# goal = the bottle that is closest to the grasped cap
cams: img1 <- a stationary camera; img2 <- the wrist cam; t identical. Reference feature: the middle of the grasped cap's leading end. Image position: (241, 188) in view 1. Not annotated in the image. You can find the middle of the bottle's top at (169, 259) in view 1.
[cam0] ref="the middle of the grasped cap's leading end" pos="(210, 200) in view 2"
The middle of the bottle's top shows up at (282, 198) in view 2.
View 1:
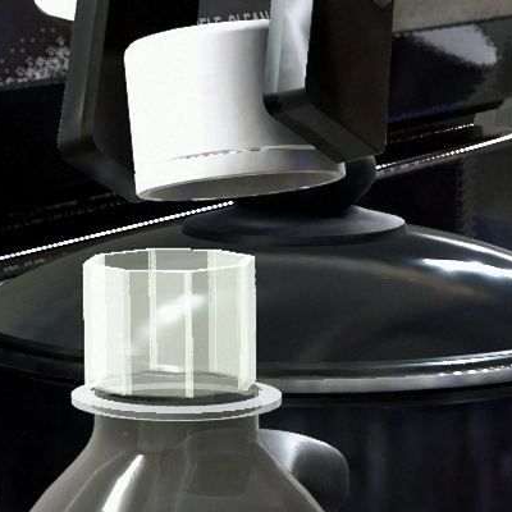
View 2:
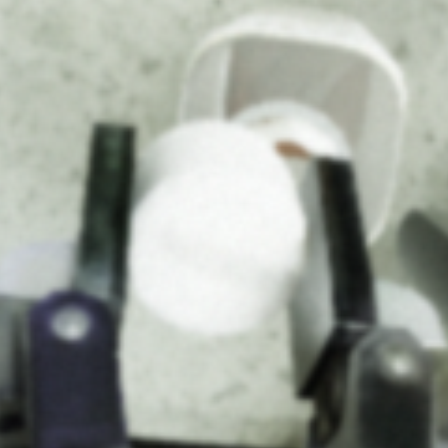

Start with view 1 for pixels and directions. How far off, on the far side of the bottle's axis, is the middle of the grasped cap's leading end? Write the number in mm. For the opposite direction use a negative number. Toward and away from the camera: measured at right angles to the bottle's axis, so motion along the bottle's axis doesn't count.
-7.2

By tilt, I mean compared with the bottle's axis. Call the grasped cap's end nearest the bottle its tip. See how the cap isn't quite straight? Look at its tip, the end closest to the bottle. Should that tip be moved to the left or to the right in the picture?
Left

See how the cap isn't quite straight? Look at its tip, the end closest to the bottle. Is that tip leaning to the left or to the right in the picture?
Right

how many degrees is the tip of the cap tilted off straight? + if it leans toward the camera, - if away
+11°

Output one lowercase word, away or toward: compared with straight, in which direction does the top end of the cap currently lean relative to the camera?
away
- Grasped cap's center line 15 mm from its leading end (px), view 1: (230, 87)
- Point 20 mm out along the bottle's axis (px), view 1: (166, 126)
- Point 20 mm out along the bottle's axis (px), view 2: (278, 227)
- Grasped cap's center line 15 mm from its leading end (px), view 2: (215, 236)
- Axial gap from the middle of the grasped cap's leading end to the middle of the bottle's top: 11.2 mm
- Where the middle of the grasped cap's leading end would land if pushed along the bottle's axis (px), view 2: (216, 185)
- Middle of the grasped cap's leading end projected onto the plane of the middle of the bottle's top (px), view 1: (242, 264)
